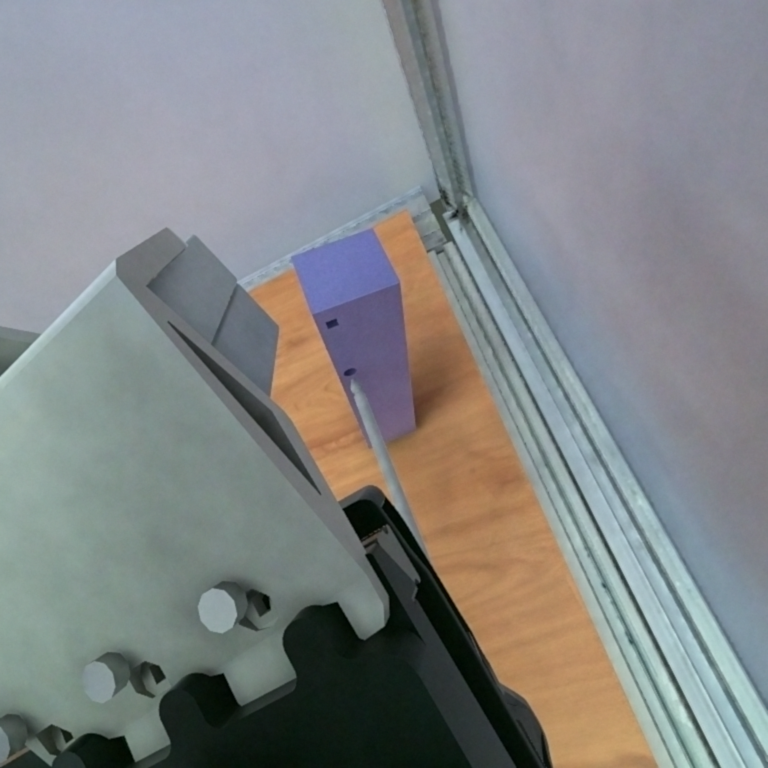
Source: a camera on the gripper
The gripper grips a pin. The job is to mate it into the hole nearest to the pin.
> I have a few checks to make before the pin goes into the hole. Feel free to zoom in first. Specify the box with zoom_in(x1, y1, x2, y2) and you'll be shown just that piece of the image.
zoom_in(300, 340, 400, 440)
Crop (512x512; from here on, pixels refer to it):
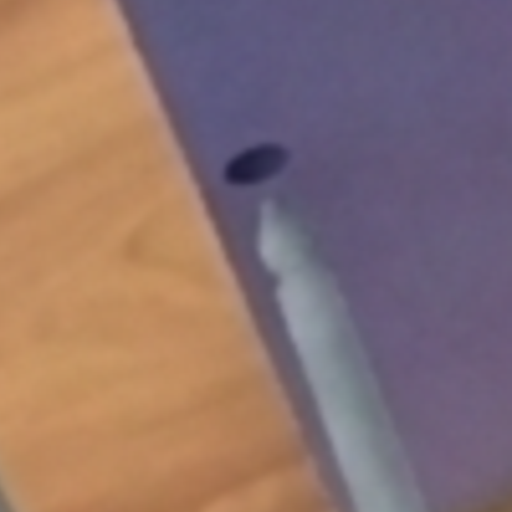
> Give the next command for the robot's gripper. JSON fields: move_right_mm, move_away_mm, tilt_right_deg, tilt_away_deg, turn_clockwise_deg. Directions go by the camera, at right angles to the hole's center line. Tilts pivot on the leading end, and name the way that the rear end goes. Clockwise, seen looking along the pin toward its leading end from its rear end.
{"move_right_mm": -0.2, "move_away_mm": -0.1, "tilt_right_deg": 0, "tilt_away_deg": 9, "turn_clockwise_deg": 0}
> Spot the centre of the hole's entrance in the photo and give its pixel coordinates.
[256, 165]
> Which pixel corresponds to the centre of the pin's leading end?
[273, 202]
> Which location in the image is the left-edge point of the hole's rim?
[223, 178]
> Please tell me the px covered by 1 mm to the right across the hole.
9.4
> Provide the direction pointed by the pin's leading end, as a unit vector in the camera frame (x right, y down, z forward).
[-0.32, -0.74, 0.59]
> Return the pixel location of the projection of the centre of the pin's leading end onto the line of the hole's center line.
[271, 202]
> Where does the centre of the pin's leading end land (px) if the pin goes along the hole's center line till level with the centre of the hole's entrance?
[258, 165]
